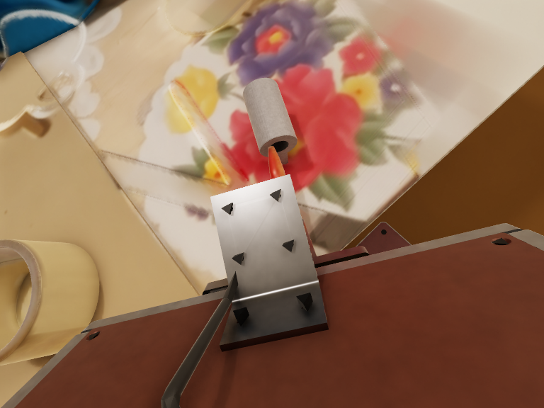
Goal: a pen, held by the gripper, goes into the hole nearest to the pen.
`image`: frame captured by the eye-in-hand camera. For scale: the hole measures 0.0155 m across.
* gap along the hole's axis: 1.3 mm
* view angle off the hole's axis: 62°
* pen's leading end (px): (271, 147)
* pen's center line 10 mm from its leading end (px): (274, 159)
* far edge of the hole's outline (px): (280, 151)
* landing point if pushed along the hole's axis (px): (270, 146)
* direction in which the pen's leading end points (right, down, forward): [-0.22, -0.94, 0.27]
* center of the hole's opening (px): (278, 146)
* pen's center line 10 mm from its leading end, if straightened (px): (274, 159)
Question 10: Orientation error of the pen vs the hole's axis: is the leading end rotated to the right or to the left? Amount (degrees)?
4° right
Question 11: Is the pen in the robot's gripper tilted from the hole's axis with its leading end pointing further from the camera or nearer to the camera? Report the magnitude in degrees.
2° nearer
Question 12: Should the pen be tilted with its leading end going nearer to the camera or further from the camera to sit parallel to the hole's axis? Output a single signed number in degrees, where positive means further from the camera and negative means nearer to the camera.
2
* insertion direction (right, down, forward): [-0.28, -0.91, 0.30]
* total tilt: 4°
